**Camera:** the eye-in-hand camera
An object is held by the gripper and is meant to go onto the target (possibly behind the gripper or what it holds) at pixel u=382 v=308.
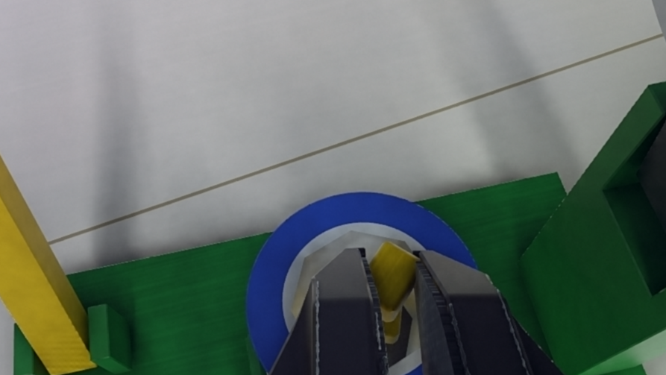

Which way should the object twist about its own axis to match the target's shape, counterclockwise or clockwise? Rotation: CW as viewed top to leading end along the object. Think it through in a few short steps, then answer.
Across its leading end, its midline runs from [367, 277] to [406, 300]
Matched to the target, that would run from [364, 286] to [409, 291]
So it's rolled about 25° clockwise
Answer: Counterclockwise

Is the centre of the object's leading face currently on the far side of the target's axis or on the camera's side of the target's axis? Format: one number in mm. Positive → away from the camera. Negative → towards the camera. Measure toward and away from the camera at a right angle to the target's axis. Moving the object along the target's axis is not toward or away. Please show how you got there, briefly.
Leading end at [386, 289], target at [382, 308]
Gap along the axis ≈ 20.4 mm
Pushed straight on, it lands at [380, 318]
Its miss has a component of 10.1 px towards the camera
Scale that way ≈ 4.68 px/mm
Offset = 10.1 / 4.68 = 2.2 mm
Answer: -2.2

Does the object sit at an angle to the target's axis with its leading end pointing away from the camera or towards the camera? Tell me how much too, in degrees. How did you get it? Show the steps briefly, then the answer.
Leading end at [386, 289]
10 mm back along its center line: [390, 270]
If it were straight, that would be at [390, 270]
The difference has a component of 0.3 px away from the camera
At about 5.78 px/mm, that's 0.3 / 5.78 = 0.1 mm
Its top leans asin(0.1 / 10) = 1° that way, so its leading end points towards the camera
Answer: Towards, 1°

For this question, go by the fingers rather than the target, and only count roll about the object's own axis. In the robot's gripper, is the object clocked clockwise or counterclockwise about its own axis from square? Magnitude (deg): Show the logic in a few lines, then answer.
Across its leading end, its midline runs from [367, 277] to [406, 300]
Square in the fingers, that would run from [364, 289] to [409, 288]
So it's rolled about 34° clockwise
Answer: Clockwise, 34°
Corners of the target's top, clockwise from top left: [366, 280], [404, 285], [399, 337], [360, 332]
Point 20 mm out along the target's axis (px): [388, 278]
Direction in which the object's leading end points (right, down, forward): [0.05, 0.44, 0.89]
